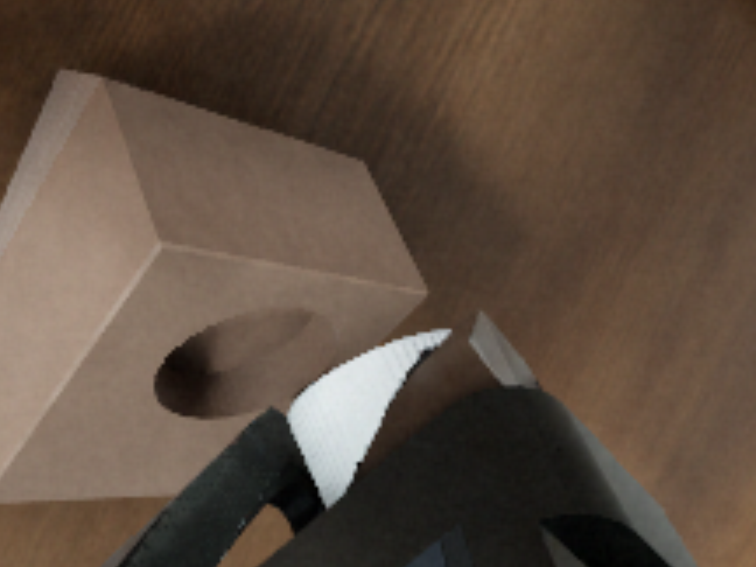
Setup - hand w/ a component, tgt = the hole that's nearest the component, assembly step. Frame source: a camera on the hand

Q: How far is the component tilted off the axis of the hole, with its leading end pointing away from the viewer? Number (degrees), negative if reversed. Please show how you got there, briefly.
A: If it were straight, the component would be seen about 64° from end-on
It's seen about 73° from end-on
Its tail end leans 73 - 64 = 9° away from the viewer, so its leading end points toward the viewer
So: -9

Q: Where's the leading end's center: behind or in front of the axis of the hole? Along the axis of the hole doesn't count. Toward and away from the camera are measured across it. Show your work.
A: Leading end at (380, 381), hole at (249, 367)
Gap along the axis ≈ 15.0 mm
Pushed straight in, it lands at (346, 304)
Its miss has a component of 23.0 px toward the viewer
Scale that way ≈ 3.22 px/mm
Offset = 23.0 / 3.22 = 7.1 mm
So: in front
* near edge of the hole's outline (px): (224, 320)
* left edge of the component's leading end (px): (288, 421)
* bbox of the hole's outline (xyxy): [154, 308, 338, 418]
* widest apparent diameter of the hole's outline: 193 px
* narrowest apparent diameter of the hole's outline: 96 px
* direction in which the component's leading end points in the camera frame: [-0.42, -0.87, 0.27]
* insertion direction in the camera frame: [-0.39, -0.81, 0.43]
